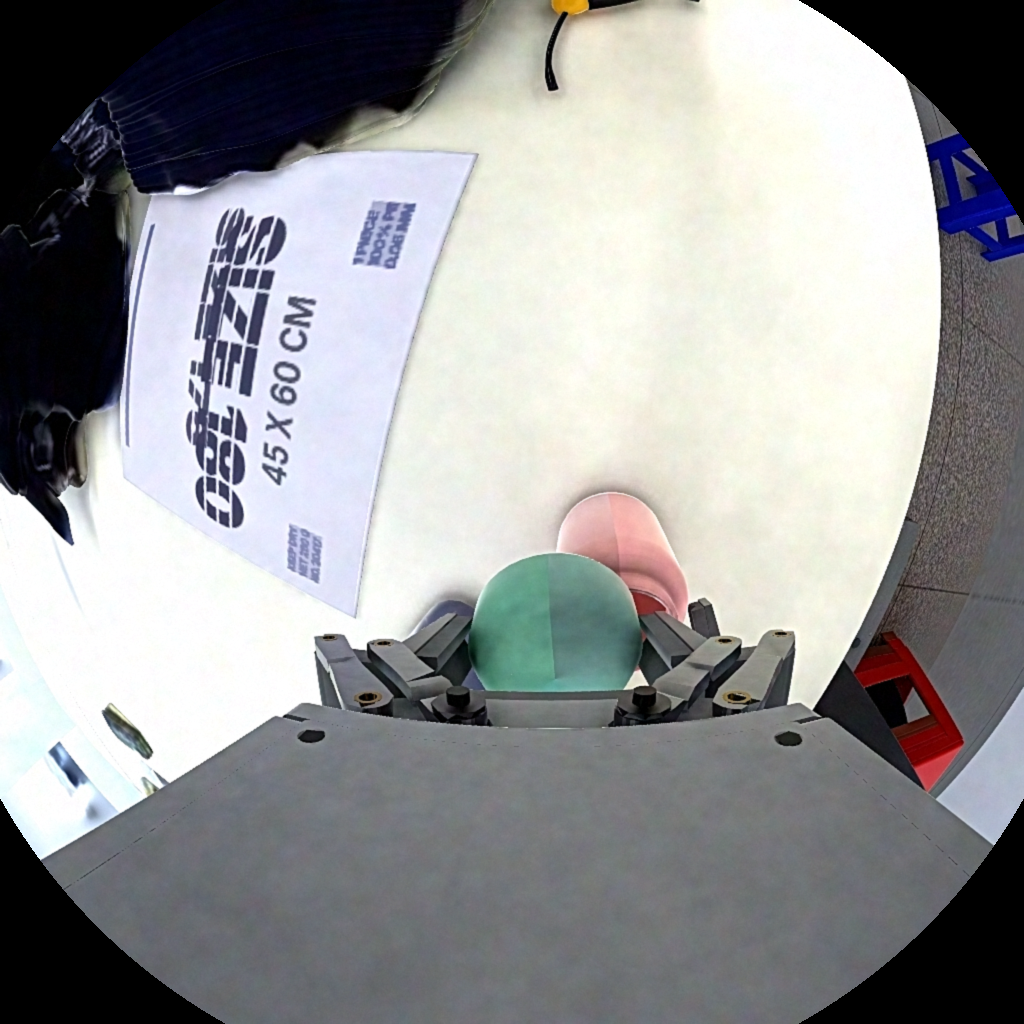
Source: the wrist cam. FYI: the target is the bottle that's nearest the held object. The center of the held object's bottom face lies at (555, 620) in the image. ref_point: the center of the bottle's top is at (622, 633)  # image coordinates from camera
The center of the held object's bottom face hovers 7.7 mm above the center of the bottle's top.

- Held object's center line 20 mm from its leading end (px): (555, 646)
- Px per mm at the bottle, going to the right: 2.0
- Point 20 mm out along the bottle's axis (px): (624, 659)
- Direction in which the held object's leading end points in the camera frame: [0.09, -0.32, 0.94]
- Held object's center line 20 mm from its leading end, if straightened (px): (551, 646)
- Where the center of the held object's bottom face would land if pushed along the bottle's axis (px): (556, 611)
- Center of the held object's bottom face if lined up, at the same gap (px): (623, 643)

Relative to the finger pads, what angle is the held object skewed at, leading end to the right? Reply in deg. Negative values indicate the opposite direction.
-0.5

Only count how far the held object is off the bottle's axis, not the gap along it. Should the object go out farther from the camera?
Yes

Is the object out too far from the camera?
No
